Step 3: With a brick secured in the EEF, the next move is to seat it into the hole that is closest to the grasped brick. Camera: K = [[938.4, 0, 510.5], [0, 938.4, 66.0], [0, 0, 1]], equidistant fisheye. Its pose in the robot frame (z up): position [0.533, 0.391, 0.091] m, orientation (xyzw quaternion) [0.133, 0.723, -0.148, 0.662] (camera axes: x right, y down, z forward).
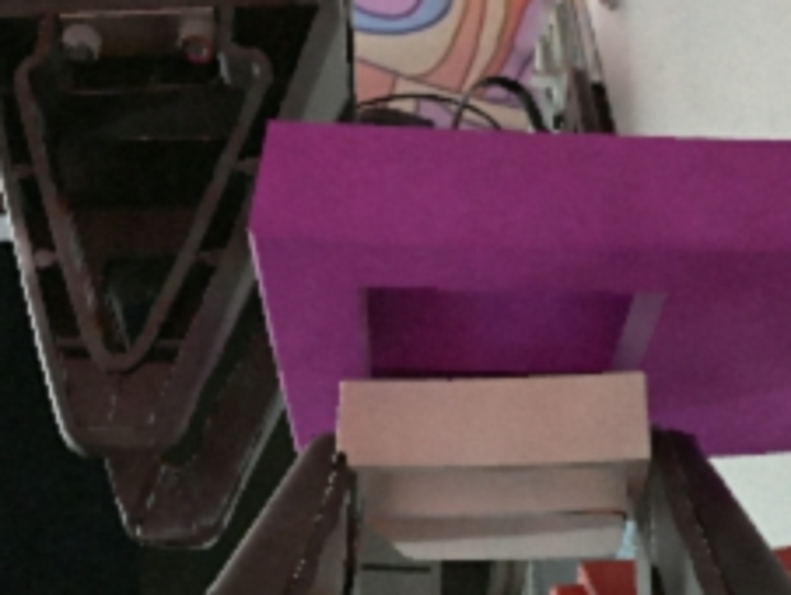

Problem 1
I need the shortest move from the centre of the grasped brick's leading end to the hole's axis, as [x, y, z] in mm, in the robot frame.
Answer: [-2.7, -1.2, 0.1]
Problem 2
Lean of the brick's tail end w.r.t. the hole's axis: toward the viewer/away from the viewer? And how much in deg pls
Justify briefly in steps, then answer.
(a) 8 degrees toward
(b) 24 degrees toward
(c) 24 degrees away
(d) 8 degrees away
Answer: If it were straight, the brick would be seen about 64° from end-on
It's seen about 72° from end-on
Its tail end leans 72 - 64 = 8° away from the viewer, so its leading end points toward the viewer
=> d
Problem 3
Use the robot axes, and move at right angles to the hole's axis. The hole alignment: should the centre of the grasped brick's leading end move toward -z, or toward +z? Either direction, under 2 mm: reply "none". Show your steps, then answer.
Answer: Move to the right ≈ 0.2 mm, along [-0.08, -0.04, -1.00]
Move away from the viewer ≈ -2.9 mm, along [0.91, 0.41, -0.09]
z: 0.2 × -1.0 + -2.9 × -0.09 = 0.1 mm
=> none
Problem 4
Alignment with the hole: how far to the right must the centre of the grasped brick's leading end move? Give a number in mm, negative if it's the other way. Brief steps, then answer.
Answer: Leading end at [502, 423], hole at [502, 367]
Gap along the axis ≈ 6.2 mm
Pushed straight in, it lands at [501, 378]
Its miss has a component of 1.4 px to the left
Scale that way ≈ 8.33 px/mm
Offset = 1.4 / 8.33 = 0.2 mm
=> 0.2
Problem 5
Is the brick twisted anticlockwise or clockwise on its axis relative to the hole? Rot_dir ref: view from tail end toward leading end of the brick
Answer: anticlockwise
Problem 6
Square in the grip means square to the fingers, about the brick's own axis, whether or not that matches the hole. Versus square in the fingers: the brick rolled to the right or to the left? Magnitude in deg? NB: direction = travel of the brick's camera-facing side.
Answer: 6 degrees left
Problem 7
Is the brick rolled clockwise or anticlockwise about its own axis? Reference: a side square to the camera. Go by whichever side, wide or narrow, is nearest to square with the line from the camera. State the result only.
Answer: anticlockwise
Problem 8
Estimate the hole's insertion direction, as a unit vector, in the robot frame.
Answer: [0.42, -0.91, 0.00]
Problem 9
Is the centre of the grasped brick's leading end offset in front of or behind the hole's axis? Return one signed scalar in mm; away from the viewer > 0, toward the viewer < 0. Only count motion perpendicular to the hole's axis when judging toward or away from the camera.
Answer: 2.9
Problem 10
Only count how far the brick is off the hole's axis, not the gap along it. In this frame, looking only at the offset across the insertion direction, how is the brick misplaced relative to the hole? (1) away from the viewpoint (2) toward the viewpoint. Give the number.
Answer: 1
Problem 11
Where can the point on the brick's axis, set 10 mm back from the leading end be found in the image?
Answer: [503, 504]
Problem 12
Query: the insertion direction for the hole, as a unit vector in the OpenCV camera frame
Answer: [-0.03, -0.68, 0.74]
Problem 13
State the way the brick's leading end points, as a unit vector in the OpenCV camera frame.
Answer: [-0.01, -0.77, 0.64]
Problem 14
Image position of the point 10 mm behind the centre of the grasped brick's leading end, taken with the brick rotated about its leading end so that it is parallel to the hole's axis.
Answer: [505, 501]
